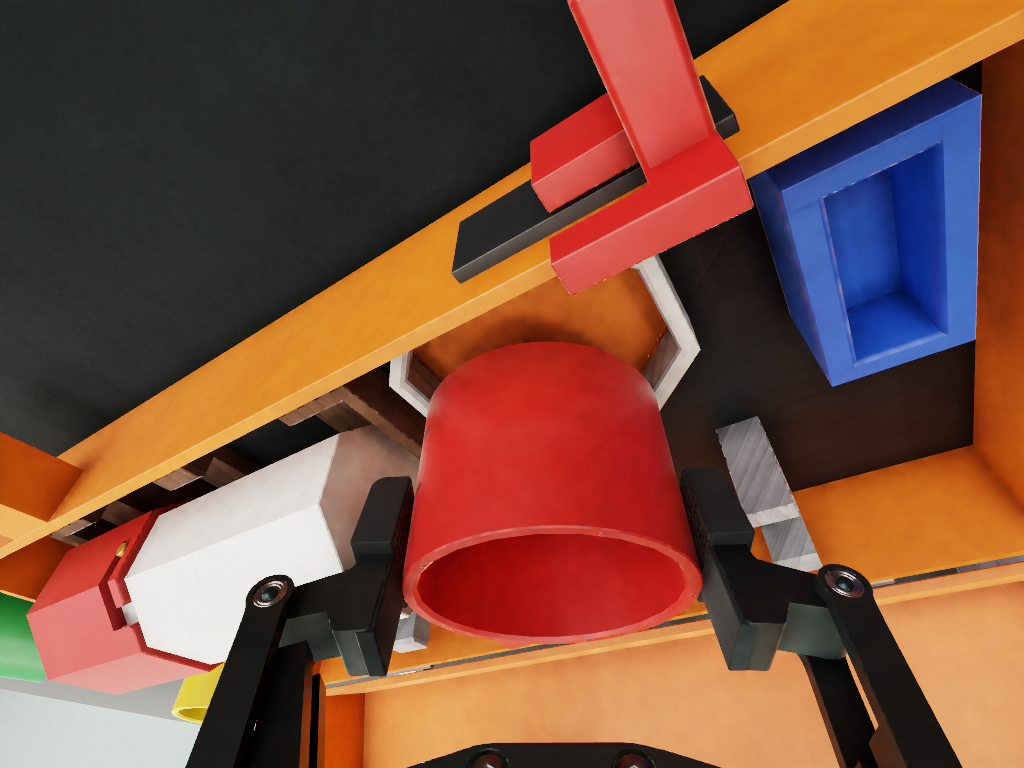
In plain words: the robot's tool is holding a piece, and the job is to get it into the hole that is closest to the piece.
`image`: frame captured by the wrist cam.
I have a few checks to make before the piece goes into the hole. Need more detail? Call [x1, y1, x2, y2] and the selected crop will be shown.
[200, 160, 790, 750]
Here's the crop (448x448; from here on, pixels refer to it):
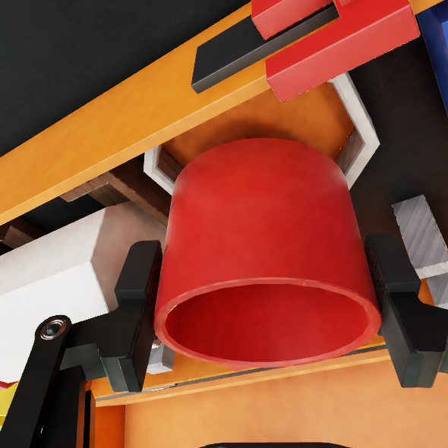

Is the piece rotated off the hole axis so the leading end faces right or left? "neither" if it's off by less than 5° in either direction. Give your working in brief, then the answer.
Leading end at (259, 201)
30 mm back along its center line: (263, 287)
If it were straight, that would be at (262, 287)
The difference has a component of 1.0 px right
At about 3.7 px/mm, that's 1.0 / 3.7 = 0.3 mm
Its back end leans asin(0.3 / 30) = 1° that way, so its leading end points left
Answer: neither

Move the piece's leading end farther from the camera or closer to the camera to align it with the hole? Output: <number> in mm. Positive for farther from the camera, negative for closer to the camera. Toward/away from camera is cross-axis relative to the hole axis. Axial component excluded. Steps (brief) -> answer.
Leading end at (259, 201), hole at (256, 158)
Gap along the axis ≈ 3.0 mm
Pushed straight in, it lands at (259, 194)
Its miss has a component of 35.5 px farther from the camera
Scale that way ≈ 2.15 px/mm
Offset = 35.5 / 2.15 = 16.5 mm
Answer: -16.5

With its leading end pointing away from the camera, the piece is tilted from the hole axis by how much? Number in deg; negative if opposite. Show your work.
Leading end at (259, 201)
30 mm back along its center line: (263, 287)
If it were straight, that would be at (262, 287)
The difference has a component of 0.3 px farther from the camera
At about 1.74 px/mm, that's 0.3 / 1.74 = 0.2 mm
Its back end leans asin(0.2 / 30) = 0° that way
Answer: 0

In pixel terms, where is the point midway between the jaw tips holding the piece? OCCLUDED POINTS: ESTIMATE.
(263, 270)

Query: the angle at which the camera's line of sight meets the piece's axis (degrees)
51°

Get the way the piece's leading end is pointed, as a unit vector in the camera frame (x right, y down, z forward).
[0.00, -0.73, 0.69]

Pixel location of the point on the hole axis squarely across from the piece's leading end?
(257, 165)
